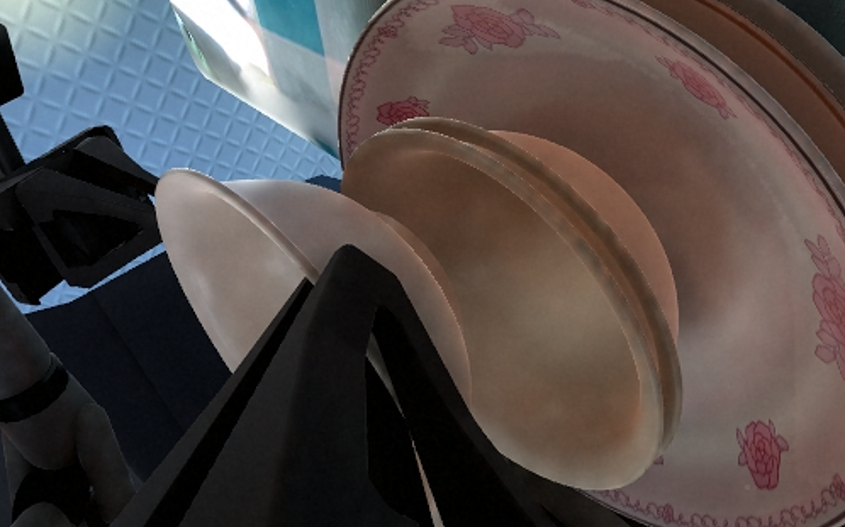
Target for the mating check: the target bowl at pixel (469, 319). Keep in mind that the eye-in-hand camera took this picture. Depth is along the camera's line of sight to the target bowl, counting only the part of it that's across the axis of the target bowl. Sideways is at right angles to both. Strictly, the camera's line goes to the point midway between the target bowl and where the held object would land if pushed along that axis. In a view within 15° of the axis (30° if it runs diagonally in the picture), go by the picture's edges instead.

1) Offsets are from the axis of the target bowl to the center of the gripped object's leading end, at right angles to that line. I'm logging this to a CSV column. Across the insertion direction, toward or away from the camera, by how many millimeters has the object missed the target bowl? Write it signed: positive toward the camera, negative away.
-8.9
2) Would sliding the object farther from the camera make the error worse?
Yes
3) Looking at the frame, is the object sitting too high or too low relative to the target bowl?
Too high
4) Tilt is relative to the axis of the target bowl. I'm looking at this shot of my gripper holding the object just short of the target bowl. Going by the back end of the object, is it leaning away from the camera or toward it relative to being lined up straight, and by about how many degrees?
Toward the camera, 3°
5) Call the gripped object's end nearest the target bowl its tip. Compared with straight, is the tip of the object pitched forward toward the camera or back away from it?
The tip is pitched back away from the camera.
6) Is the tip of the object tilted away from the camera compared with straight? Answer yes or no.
yes
